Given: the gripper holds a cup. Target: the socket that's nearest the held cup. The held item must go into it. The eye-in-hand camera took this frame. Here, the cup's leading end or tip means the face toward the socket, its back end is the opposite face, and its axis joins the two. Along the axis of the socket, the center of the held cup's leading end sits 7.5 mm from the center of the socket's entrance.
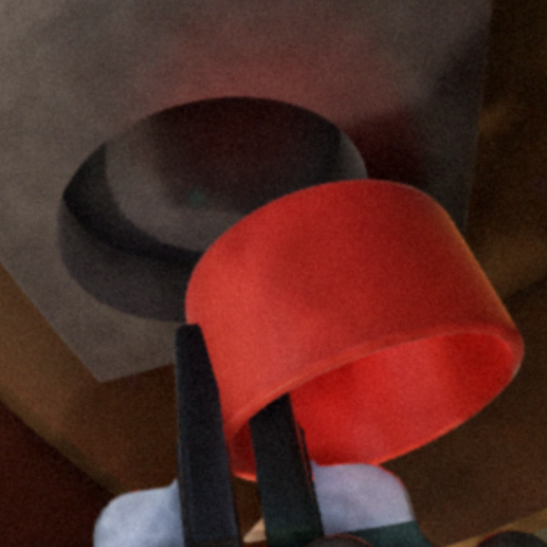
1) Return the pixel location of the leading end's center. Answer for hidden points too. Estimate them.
(320, 272)
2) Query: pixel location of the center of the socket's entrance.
(217, 229)
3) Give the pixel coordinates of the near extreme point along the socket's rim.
(169, 107)
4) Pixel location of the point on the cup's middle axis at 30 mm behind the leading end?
(375, 414)
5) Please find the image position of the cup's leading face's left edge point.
(193, 312)
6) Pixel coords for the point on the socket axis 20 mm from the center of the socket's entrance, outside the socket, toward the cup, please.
(241, 321)
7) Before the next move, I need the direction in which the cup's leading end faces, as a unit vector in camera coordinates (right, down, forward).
[-0.32, -0.69, 0.65]
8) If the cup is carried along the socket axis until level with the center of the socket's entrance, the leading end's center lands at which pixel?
(308, 242)
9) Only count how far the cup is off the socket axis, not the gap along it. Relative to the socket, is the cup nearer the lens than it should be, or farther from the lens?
Farther
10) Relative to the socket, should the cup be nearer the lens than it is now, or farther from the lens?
Nearer
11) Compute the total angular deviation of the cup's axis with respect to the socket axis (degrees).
0°
